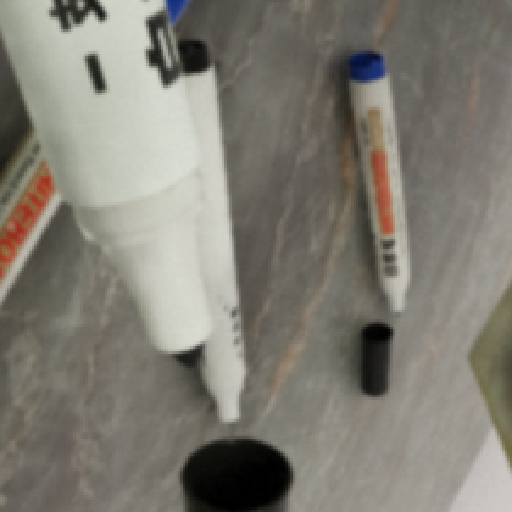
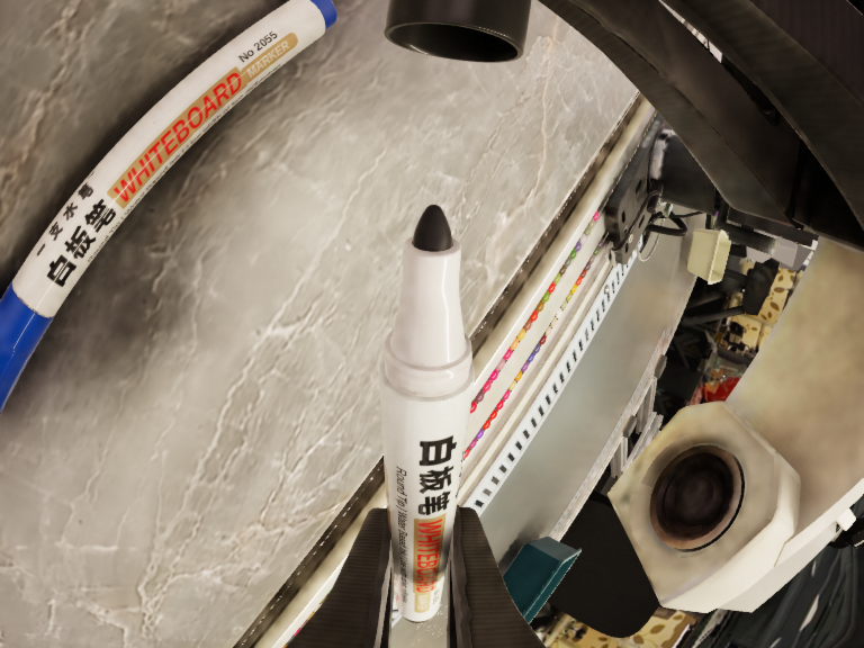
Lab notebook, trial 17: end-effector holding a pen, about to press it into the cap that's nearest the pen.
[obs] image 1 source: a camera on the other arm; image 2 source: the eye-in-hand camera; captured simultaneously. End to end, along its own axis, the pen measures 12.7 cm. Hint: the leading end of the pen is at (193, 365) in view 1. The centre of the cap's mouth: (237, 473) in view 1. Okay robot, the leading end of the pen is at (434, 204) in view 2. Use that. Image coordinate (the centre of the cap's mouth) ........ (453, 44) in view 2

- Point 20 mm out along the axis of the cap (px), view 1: (234, 341)
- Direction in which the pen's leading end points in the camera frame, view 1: [0.22, 0.84, 0.50]
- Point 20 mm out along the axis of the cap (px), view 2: (424, 232)
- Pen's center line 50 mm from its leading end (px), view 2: (422, 477)
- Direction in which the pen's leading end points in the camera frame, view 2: [0.04, -0.83, -0.55]
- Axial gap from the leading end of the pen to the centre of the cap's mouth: 17.4 mm
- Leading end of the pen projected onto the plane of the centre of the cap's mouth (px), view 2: (457, 55)
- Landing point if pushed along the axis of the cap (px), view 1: (200, 478)
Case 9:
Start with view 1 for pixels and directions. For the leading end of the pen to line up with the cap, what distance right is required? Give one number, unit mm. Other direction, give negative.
4.6
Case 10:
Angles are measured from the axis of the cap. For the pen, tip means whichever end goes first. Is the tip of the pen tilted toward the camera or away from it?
away
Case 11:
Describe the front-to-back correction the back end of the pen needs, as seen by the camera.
Leaning away from the camera
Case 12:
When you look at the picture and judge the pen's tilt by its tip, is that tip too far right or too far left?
The tip is too far right.
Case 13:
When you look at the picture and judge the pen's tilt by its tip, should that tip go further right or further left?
The tip should go further left.
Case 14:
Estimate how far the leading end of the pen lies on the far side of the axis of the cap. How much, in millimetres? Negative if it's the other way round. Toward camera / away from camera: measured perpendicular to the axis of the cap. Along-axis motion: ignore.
-0.6
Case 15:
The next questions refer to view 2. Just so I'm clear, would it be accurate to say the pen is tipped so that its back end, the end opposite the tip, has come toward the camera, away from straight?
No
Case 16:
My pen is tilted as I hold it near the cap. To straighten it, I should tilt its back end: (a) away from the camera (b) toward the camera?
b
